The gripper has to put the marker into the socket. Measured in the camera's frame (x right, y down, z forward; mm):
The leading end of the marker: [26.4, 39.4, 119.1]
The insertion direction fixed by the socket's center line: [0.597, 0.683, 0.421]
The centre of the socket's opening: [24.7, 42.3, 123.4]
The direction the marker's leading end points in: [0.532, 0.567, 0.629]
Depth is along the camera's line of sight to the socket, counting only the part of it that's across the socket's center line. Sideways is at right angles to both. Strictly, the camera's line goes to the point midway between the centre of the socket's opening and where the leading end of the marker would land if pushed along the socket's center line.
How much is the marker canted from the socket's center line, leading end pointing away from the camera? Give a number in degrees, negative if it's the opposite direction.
14

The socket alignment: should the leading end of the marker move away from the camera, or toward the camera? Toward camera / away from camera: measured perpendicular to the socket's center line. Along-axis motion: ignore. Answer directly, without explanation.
Away

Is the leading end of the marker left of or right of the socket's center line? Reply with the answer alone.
Right
